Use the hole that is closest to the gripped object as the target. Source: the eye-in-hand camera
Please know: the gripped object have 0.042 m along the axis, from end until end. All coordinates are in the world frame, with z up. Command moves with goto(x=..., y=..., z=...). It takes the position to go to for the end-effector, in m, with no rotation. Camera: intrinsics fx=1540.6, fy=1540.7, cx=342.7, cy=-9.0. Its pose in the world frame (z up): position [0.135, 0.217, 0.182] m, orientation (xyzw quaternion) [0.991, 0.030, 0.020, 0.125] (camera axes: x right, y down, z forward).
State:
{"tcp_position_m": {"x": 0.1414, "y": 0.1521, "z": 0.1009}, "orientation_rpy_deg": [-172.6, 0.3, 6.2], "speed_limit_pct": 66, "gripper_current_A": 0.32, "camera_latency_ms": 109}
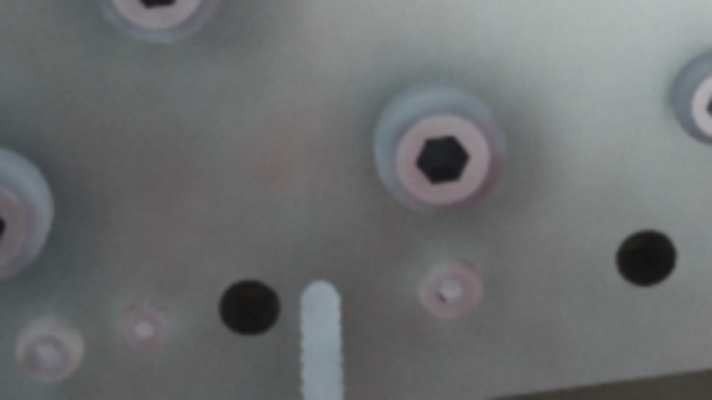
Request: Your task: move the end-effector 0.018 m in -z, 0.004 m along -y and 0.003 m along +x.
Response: goto(x=0.1444, y=0.1481, z=0.0829)
